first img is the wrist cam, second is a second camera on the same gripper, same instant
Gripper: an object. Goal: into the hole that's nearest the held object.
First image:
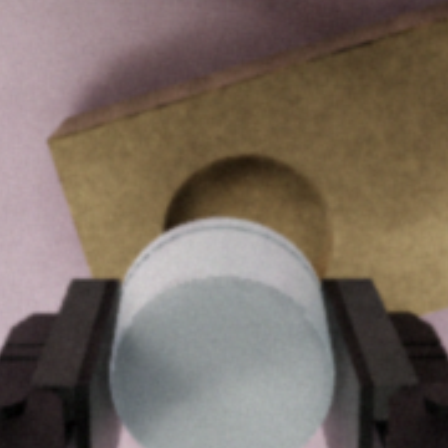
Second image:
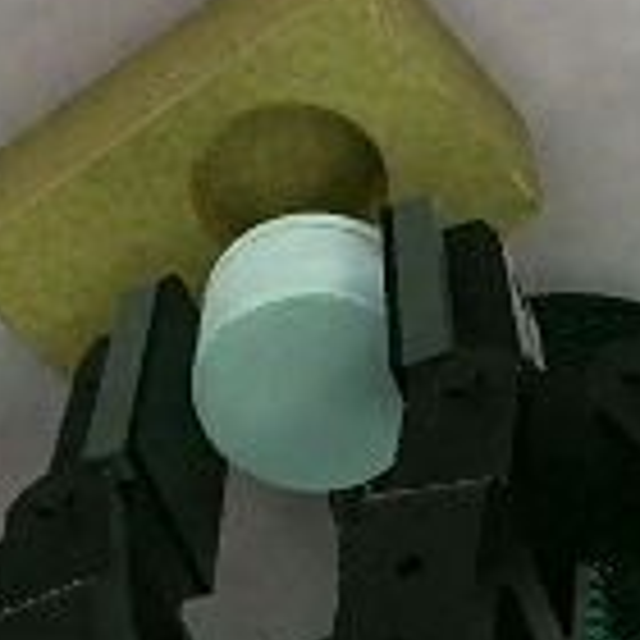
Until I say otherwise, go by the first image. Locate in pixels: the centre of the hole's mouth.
[247, 239]
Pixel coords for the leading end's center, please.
[221, 313]
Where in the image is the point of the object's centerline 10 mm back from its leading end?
[221, 347]
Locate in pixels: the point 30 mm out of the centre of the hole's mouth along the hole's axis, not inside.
[253, 291]
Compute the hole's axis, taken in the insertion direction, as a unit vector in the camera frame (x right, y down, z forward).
[0.01, -0.11, 0.99]
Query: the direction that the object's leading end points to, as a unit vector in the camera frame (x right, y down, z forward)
[0.01, -0.24, 0.97]
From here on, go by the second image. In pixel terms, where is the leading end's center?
[316, 314]
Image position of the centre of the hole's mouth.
[288, 188]
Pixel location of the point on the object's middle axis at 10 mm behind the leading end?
[313, 354]
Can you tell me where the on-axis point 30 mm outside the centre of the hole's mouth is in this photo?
[287, 309]
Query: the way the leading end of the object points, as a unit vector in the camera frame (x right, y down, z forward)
[0.07, -0.33, 0.94]
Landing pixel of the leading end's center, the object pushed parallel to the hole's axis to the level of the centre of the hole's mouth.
[314, 170]
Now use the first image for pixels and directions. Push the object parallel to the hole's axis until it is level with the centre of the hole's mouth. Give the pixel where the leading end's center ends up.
[220, 248]
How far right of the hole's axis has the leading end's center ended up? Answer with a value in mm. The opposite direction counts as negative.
-5
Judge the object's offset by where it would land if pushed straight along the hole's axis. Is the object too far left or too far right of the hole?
left
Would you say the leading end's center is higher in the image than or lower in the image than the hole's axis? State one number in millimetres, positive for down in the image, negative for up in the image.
2
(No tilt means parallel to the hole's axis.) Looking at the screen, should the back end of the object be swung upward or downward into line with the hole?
upward
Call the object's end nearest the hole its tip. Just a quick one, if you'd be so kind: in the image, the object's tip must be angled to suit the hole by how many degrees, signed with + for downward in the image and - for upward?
+7.9°
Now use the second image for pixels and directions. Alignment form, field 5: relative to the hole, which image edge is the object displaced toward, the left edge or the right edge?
Right edge
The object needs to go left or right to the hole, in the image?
Left
